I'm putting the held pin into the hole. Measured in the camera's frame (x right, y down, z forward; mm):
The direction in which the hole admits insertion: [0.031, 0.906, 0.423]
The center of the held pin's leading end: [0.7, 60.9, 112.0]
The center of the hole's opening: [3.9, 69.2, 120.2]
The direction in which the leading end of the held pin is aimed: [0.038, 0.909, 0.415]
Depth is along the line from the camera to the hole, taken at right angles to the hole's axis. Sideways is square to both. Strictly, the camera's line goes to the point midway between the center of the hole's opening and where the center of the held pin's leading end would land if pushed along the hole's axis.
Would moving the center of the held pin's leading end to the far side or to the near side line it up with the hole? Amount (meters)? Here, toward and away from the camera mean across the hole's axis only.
0.004 m to the far side
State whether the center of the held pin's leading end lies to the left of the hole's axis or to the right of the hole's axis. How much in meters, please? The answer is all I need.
0.003 m left
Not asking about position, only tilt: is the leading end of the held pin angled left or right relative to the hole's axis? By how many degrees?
0 degrees
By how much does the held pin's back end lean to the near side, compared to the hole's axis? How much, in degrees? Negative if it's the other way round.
0
